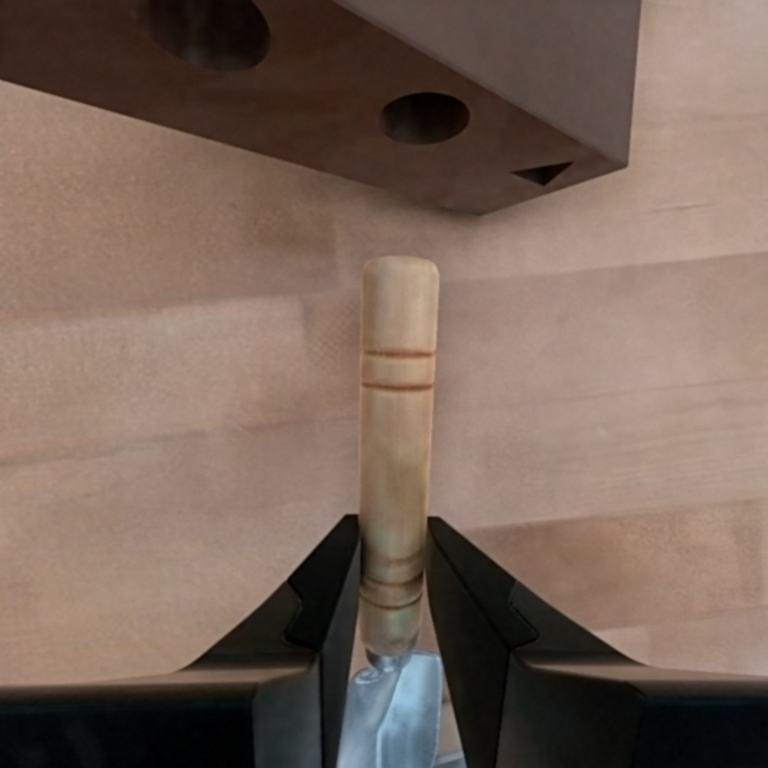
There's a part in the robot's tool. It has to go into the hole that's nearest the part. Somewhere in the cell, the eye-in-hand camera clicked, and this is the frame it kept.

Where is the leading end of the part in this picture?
(400, 258)

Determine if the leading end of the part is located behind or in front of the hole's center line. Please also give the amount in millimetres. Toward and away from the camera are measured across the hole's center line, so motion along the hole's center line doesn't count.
behind, 5.1 mm

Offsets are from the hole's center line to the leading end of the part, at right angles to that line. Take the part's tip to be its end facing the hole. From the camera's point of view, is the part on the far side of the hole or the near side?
The far side

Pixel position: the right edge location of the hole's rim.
(470, 120)

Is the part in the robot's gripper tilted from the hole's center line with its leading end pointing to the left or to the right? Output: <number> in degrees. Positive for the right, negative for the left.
0

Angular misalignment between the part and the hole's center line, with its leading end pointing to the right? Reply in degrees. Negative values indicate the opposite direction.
0

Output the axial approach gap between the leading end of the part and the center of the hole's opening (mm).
25.3 mm

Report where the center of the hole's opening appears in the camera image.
(423, 121)

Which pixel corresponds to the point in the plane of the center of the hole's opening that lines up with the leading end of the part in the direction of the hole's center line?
(402, 135)

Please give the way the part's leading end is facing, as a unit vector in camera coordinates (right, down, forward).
[0.02, -0.98, -0.19]

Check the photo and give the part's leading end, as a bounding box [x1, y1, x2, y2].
[365, 253, 435, 262]

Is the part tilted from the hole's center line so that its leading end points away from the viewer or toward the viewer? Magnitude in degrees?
toward, 5°

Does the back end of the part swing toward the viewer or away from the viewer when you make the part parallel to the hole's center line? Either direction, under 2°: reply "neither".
toward

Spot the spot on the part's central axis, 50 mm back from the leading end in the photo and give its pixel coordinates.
(395, 471)

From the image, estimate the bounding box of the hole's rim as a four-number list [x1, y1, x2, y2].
[377, 92, 470, 145]

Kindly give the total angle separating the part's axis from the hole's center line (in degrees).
5°
